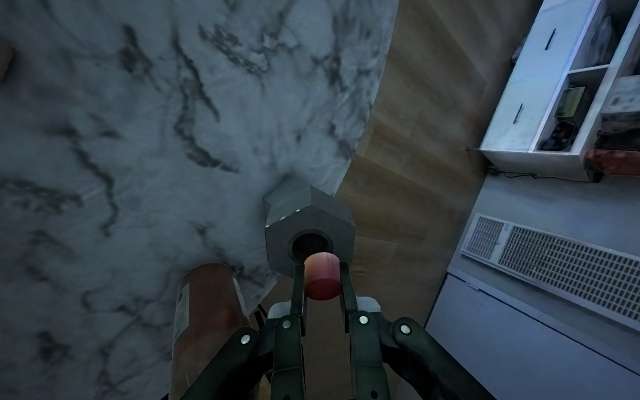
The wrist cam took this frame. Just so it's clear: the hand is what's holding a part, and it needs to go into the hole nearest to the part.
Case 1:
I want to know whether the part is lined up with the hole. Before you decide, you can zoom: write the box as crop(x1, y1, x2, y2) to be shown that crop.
crop(280, 200, 390, 310)
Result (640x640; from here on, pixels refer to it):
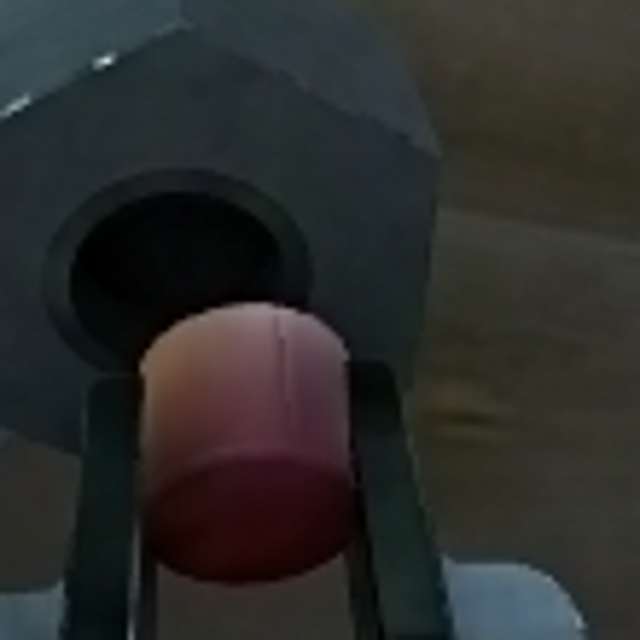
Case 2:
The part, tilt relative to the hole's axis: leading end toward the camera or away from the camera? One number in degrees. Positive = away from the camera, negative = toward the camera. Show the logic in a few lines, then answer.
Leading end at [243, 374]
10 mm back along its center line: [249, 448]
If it were straight, that would be at [250, 437]
The difference has a component of 12.2 px away from the camera
At about 6.78 px/mm, that's 12.2 / 6.78 = 1.8 mm
Its back end leans asin(1.8 / 10) = 10° that way, so its leading end points toward the camera
So: -10
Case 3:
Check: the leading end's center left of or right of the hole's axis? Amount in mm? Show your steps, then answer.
Leading end at [243, 374], hole at [178, 283]
Gap along the axis ≈ 18.7 mm
Pushed straight in, it lands at [233, 276]
Its miss has a component of 56.3 px right
Scale that way ≈ 7.61 px/mm
Offset = 56.3 / 7.61 = 7.4 mm
So: right, 7.4 mm
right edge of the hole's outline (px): [286, 275]
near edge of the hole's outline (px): [170, 192]
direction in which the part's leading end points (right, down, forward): [-0.06, -0.58, 0.81]
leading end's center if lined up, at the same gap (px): [181, 383]
